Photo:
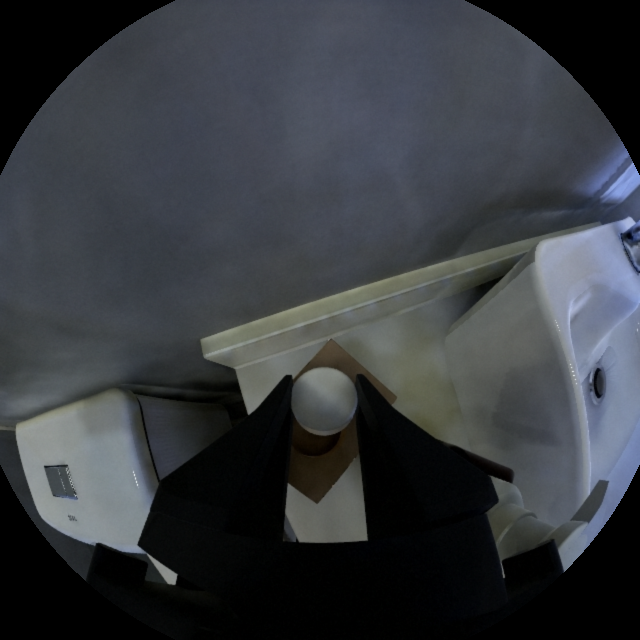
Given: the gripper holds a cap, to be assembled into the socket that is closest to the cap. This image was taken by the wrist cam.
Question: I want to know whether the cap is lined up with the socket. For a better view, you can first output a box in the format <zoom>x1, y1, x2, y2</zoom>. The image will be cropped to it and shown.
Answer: <zoom>220, 310, 390, 480</zoom>
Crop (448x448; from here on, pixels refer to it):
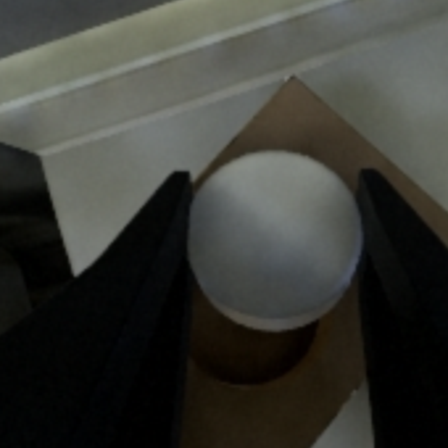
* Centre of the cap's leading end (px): x=274, y=251
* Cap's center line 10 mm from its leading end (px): x=273, y=237
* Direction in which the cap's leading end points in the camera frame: [0.02, 0.57, 0.82]
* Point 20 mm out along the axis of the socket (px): x=282, y=311
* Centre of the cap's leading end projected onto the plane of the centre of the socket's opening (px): x=252, y=258
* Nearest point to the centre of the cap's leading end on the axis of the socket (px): x=278, y=311
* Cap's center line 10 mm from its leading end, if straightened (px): x=289, y=246

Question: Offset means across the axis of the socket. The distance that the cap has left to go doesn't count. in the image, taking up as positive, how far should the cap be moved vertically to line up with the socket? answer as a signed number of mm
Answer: -11 mm

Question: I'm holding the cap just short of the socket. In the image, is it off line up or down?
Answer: up

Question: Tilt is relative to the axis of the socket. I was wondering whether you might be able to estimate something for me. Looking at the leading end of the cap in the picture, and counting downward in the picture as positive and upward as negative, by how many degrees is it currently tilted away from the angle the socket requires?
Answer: +9°

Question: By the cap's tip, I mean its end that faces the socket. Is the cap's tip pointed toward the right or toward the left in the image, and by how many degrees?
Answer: Toward the right, 15°
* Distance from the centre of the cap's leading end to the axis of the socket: 12 mm
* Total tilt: 18°
